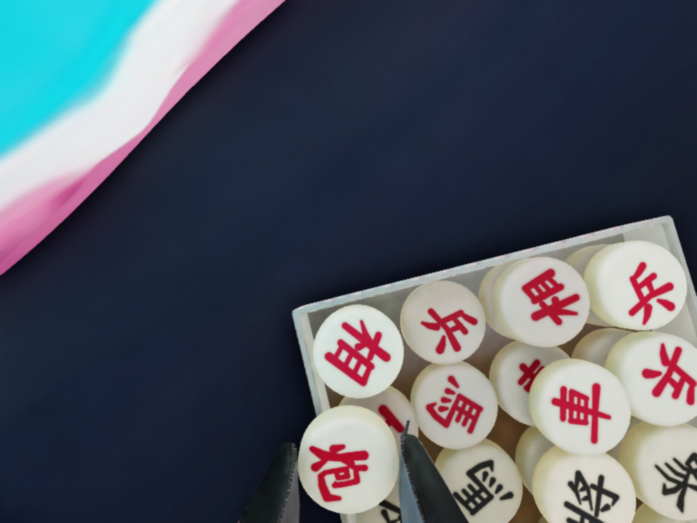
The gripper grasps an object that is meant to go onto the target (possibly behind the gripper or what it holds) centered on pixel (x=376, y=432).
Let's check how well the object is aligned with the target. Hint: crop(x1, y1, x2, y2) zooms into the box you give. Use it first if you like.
crop(240, 293, 470, 523)
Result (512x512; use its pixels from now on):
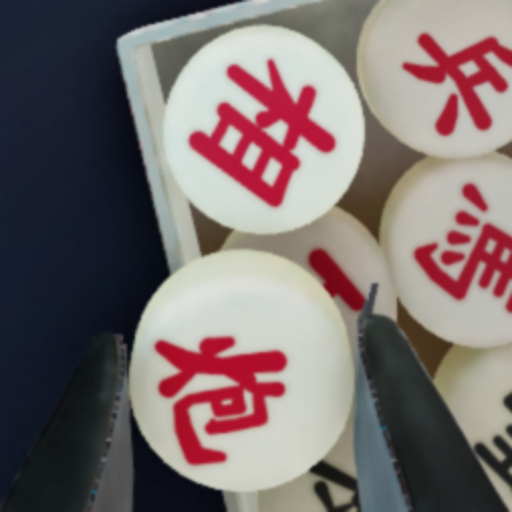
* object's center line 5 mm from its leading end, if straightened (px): (241, 363)
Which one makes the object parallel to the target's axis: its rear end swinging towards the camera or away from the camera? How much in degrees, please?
8.7° towards
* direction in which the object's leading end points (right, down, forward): [0.00, -0.09, 1.00]
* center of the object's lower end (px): (241, 345)
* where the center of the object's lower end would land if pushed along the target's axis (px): (241, 312)
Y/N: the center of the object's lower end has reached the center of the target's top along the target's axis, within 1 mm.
no
